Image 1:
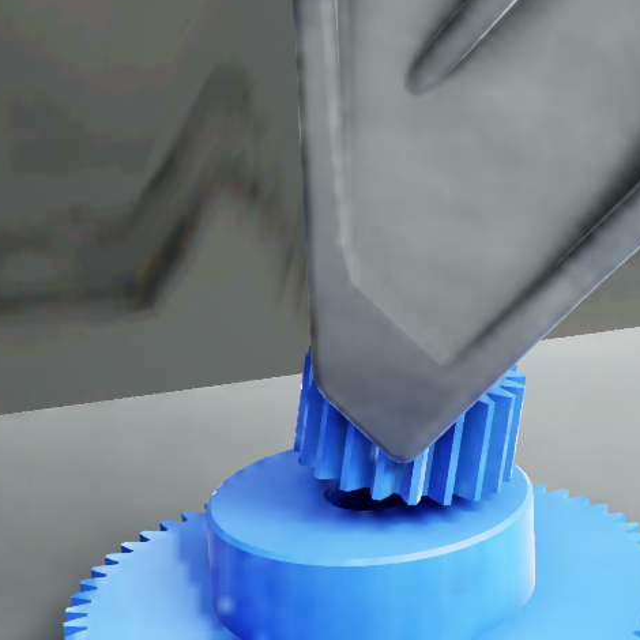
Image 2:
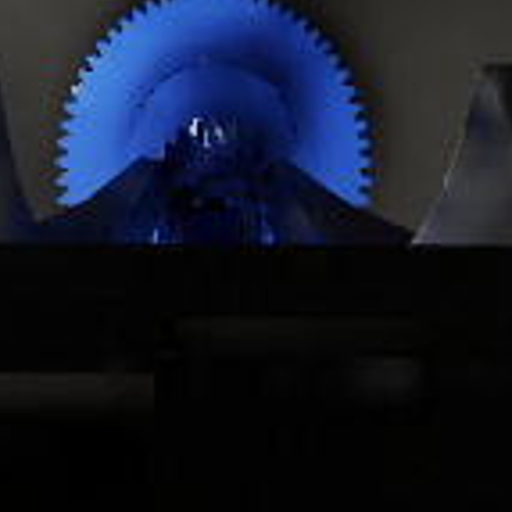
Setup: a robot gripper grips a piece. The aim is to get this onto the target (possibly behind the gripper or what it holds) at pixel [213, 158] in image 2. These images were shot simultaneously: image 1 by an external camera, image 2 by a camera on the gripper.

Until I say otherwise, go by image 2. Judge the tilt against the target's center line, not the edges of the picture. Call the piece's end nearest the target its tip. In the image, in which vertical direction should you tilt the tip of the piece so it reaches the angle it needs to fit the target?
Down
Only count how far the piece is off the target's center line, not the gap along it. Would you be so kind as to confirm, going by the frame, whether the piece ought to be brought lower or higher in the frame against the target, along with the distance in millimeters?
Higher, 4 mm
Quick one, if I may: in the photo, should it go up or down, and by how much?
Up, 4 mm
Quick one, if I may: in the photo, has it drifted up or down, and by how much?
Down, 4 mm
